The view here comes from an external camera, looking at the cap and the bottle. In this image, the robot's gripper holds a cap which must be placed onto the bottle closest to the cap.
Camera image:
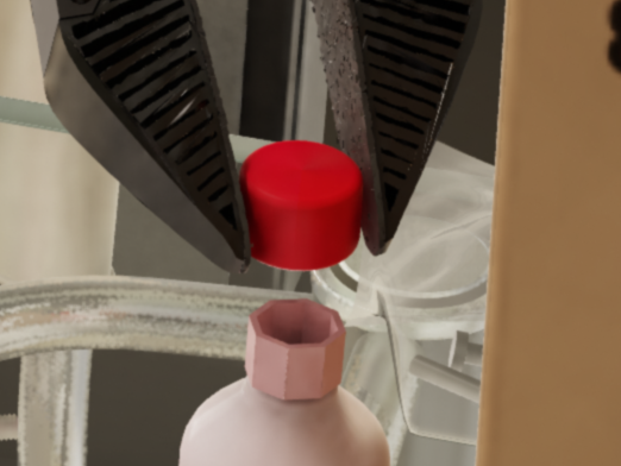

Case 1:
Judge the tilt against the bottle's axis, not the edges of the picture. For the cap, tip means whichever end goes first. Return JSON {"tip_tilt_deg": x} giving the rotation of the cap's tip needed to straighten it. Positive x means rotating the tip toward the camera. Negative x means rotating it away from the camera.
{"tip_tilt_deg": 4}
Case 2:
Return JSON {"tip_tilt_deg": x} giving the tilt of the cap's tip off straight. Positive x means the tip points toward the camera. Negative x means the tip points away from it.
{"tip_tilt_deg": -4}
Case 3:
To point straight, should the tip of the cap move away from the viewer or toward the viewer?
toward
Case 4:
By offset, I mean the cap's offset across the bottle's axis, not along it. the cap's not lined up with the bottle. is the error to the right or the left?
to the left
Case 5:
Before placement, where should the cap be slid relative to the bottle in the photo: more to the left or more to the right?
It should be slid more to the right.
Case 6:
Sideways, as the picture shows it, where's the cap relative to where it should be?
Too far left
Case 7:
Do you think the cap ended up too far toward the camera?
No
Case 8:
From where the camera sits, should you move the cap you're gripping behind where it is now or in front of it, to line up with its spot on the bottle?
In front
